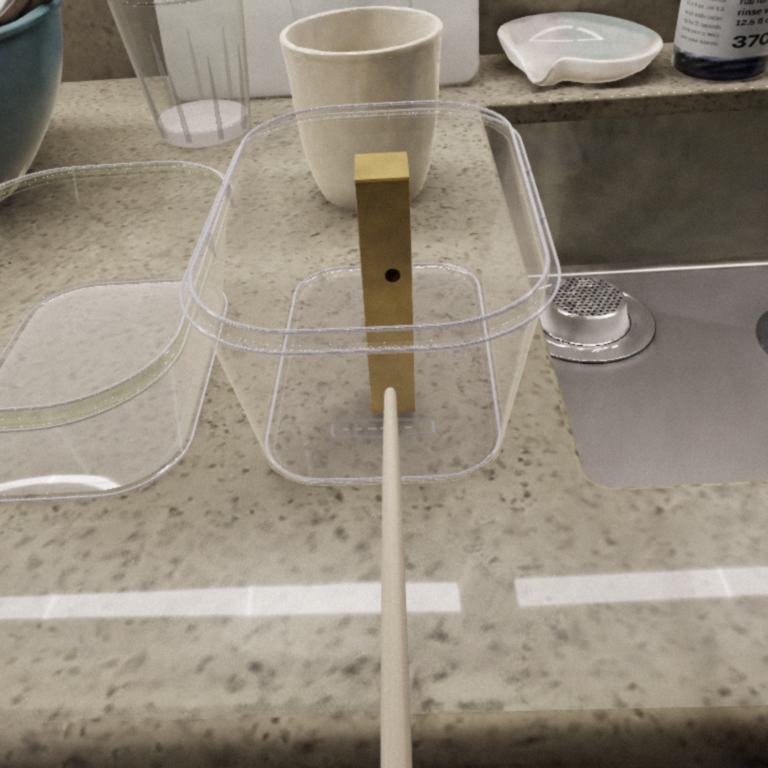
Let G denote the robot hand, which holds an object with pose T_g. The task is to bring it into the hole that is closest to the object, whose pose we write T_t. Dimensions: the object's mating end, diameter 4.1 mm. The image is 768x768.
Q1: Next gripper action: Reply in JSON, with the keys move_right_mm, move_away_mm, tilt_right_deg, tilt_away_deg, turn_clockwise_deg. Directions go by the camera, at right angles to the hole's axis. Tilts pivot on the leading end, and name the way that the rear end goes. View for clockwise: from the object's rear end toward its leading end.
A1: {"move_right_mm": 2.7, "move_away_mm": 0.0, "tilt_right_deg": 1, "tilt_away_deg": -3, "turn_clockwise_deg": 0}
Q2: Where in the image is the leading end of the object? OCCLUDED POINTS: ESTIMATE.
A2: [390, 389]
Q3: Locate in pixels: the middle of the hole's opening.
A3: [392, 275]
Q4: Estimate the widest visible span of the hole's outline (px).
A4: 16
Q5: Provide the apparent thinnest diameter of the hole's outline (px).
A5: 13
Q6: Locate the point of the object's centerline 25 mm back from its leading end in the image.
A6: [391, 451]
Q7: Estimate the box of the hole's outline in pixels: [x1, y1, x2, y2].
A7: [384, 268, 400, 282]
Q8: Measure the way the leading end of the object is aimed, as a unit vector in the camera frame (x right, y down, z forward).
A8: [-0.01, -0.67, 0.74]
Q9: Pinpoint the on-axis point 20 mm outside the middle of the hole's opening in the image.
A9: [394, 306]
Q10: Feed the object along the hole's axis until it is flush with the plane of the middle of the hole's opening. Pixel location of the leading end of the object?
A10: [384, 275]
